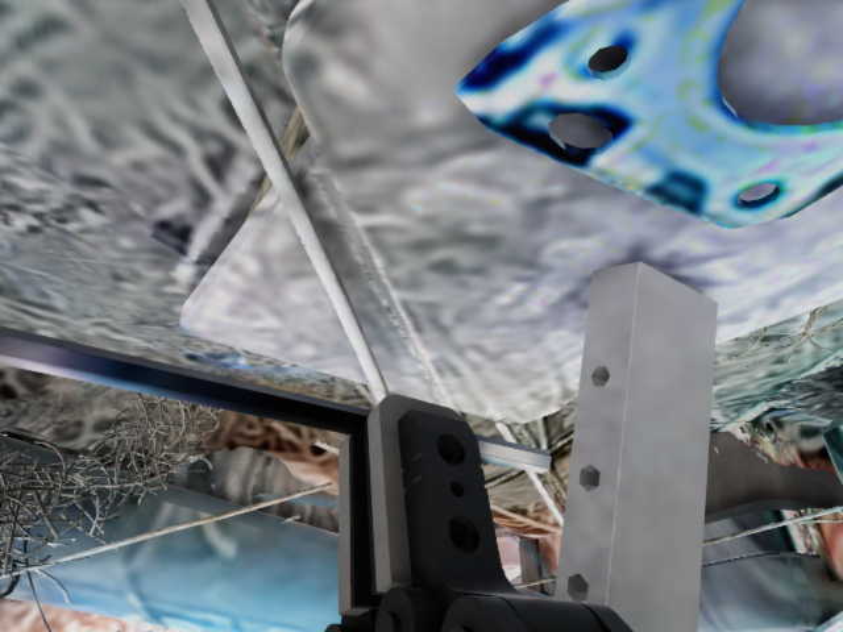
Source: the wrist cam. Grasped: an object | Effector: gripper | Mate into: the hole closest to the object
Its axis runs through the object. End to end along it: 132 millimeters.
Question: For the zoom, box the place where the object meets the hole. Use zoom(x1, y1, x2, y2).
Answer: zoom(440, 390, 620, 570)
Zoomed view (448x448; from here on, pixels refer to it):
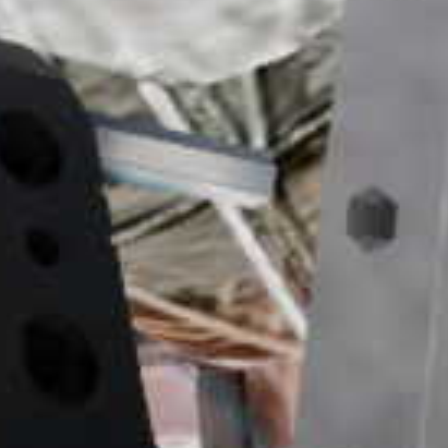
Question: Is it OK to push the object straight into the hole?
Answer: Not yet. Swing the object's tail end 4 deg to the near side, pivoting on its leading end. Shift the object 1.8 mm toward the bottom of the picture. Then guide it straight in.
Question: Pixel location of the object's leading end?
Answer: (257, 179)
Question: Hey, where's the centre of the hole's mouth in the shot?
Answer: (371, 219)
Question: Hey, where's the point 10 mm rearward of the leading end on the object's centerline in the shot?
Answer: (182, 162)
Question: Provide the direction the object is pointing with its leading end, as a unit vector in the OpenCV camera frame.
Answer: [0.85, 0.28, 0.45]
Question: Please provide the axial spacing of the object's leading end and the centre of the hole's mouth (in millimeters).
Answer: 18.0
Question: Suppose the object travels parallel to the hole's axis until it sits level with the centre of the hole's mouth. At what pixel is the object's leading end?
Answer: (371, 202)
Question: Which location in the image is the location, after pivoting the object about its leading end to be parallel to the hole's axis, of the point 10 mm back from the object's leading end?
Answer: (187, 164)
